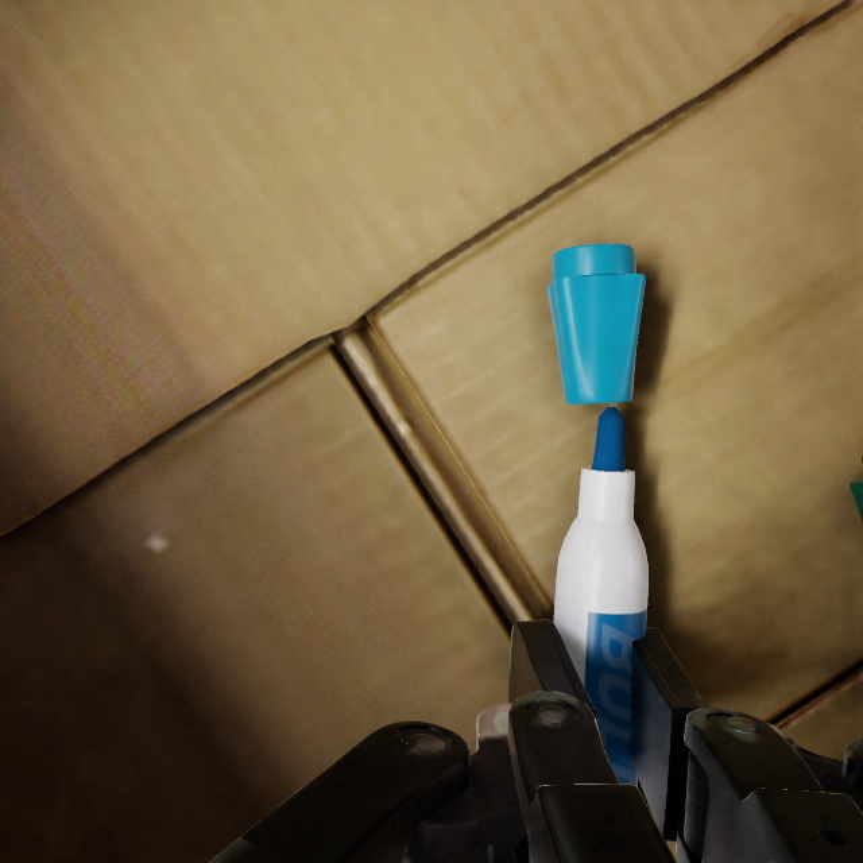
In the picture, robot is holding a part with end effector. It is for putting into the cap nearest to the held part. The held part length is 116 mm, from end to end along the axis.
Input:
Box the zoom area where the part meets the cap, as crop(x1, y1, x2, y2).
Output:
crop(460, 370, 690, 600)
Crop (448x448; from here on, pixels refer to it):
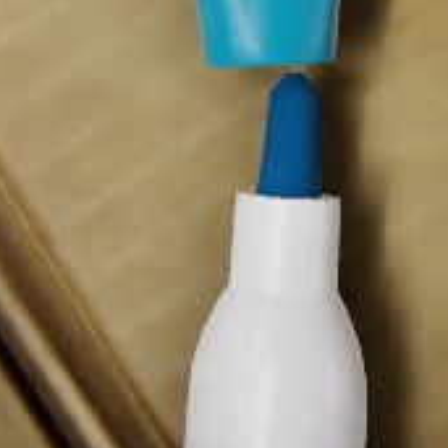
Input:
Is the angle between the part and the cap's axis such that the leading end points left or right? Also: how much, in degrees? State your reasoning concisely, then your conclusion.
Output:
Leading end at [294, 72]
30 mm back along its center line: [277, 377]
If it were straight, that would be at [305, 377]
The difference has a component of 27.4 px left
At about 10.36 px/mm, that's 27.4 / 10.36 = 2.6 mm
Its tail end leans asin(2.6 / 30) = 5° that way, so its leading end points right
Answer: Right, 5°
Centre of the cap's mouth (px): [269, 64]
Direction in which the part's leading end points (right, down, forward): [0.05, -1.00, -0.05]
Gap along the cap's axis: 0.9 mm
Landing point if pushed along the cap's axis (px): [294, 63]
